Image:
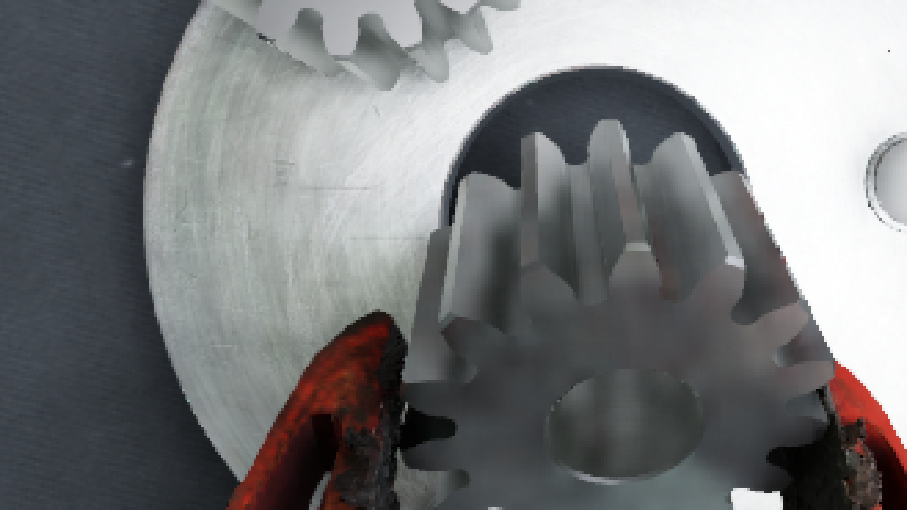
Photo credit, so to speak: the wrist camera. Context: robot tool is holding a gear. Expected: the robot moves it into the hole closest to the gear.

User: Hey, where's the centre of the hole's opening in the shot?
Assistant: (602, 224)
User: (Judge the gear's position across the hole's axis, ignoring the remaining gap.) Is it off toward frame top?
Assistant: No
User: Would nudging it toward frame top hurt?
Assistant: No
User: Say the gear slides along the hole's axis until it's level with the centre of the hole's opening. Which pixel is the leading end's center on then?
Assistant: (591, 259)
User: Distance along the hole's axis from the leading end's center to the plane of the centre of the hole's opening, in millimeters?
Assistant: Can't tell exactly from nearly end-on: about 25 to 38 mm. A look from the side would settle it.
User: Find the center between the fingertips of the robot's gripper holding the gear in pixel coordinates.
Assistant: (598, 369)
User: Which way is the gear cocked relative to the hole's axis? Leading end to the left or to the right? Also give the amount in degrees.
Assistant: Left, 1°
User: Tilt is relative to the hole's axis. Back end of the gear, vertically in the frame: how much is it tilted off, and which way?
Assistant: 31°, down
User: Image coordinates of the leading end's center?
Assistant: (603, 275)
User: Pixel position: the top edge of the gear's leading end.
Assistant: (612, 117)
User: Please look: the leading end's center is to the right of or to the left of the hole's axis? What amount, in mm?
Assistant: Left, 2 mm
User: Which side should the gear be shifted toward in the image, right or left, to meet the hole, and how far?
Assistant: Right, 2 mm
